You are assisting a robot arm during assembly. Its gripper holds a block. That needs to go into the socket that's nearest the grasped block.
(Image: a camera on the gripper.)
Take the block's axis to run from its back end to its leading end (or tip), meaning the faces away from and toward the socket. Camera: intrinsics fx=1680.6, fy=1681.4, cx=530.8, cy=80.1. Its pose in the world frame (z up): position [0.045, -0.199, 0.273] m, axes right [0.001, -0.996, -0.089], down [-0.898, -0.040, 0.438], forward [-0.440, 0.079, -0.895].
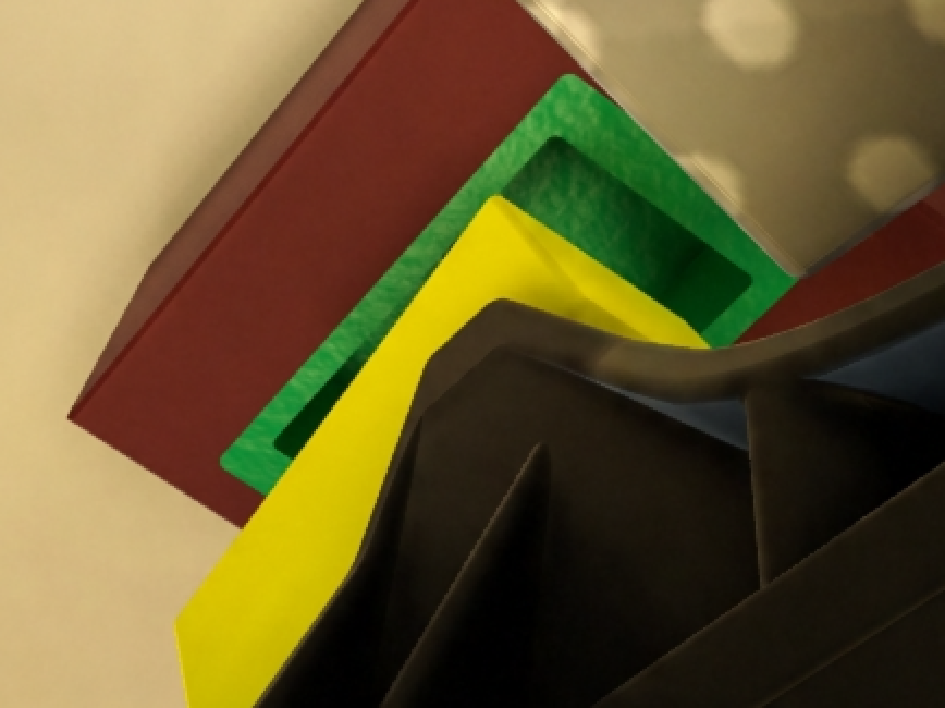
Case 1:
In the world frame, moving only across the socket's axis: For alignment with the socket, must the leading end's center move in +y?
No

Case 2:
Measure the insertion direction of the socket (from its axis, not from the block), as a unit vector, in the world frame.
[0.00, 0.00, -1.00]

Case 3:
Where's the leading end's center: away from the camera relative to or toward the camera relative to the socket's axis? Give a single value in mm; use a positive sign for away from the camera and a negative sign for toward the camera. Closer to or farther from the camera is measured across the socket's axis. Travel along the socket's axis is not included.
-2.4

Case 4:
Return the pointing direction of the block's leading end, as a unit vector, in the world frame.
[-0.18, 0.37, -0.91]

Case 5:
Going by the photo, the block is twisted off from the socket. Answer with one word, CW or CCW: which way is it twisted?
CW

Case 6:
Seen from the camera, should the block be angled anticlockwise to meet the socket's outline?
Yes

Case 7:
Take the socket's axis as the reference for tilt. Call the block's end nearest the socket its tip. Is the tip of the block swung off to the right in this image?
No.

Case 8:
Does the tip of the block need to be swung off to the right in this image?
Yes.

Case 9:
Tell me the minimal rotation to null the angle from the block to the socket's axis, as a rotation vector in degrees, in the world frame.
[-22, -10, 0]

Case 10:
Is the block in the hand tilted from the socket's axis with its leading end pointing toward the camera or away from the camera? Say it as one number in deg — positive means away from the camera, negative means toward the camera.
14.6

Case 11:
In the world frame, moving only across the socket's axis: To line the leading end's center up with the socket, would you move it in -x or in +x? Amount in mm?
3.3 mm -x
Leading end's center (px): (434, 468)
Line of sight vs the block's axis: 31.1°
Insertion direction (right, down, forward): [0.09, -0.44, 0.89]
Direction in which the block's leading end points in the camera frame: [-0.29, -0.26, 0.92]
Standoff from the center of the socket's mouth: 24.4 mm
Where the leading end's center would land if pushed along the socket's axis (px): (462, 341)
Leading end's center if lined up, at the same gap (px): (480, 494)
